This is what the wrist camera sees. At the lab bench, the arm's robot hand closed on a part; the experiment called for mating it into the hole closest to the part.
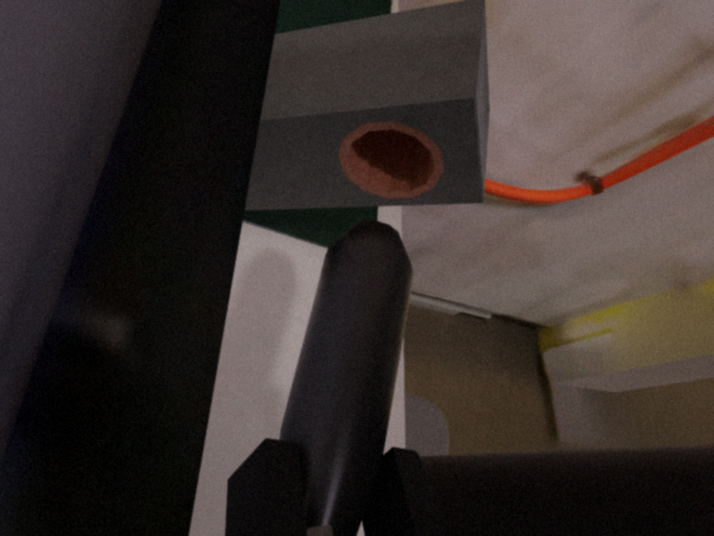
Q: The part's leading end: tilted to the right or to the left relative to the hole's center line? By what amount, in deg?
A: 0°
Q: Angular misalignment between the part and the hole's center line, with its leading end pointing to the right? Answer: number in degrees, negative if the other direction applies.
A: 0
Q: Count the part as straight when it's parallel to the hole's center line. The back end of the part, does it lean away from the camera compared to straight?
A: Yes
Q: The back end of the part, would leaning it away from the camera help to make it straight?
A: No
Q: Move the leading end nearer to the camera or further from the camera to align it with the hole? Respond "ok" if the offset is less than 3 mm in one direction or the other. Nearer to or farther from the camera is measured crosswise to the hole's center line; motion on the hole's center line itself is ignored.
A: nearer
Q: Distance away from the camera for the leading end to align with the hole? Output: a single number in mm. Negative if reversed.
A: -7
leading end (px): [375, 235]
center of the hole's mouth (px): [390, 163]
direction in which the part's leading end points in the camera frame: [0.20, -0.86, 0.47]
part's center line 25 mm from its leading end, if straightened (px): [357, 318]
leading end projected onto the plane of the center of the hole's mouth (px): [386, 180]
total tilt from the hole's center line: 2°
